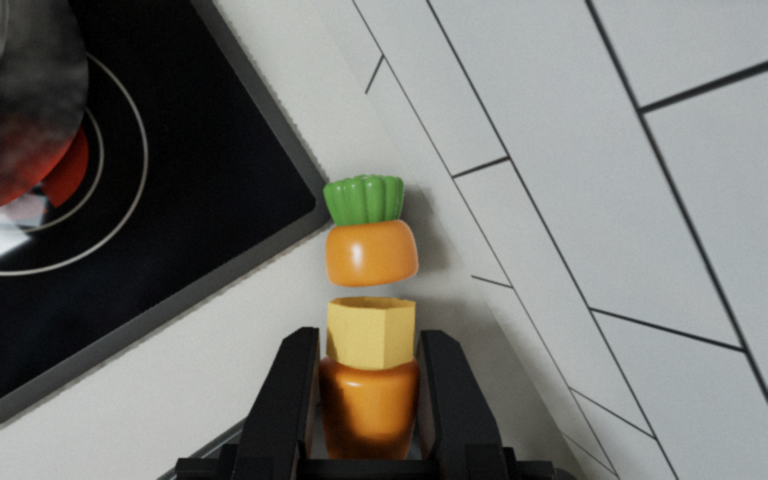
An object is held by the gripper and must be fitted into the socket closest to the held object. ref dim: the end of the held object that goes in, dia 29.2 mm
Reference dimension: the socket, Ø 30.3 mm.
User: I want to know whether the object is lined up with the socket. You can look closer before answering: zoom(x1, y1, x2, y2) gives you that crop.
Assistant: zoom(190, 150, 520, 480)
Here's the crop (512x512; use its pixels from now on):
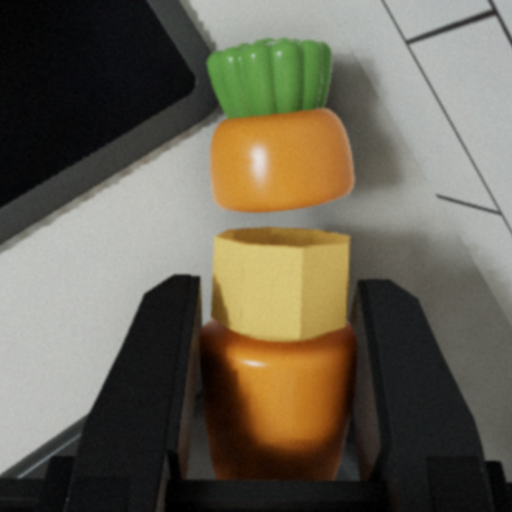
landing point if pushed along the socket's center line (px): (281, 213)
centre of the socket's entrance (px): (285, 198)
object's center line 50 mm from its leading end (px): (275, 460)
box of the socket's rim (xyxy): [225, 187, 344, 212]
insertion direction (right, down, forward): [-0.11, -0.99, -0.07]

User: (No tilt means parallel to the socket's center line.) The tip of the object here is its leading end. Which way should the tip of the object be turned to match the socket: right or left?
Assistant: Left

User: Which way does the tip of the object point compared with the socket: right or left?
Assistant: Right

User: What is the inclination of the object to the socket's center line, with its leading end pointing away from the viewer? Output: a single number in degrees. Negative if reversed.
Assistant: 5

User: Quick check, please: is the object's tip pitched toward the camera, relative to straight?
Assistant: No
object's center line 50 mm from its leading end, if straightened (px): (308, 446)
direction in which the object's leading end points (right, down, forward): [0.04, -1.00, 0.03]

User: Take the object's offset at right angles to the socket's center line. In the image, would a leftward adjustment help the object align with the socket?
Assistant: No

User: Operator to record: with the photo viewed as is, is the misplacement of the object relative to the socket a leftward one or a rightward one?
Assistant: Leftward
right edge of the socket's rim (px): (343, 191)

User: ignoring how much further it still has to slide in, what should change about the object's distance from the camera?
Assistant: make it farther
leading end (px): (284, 235)
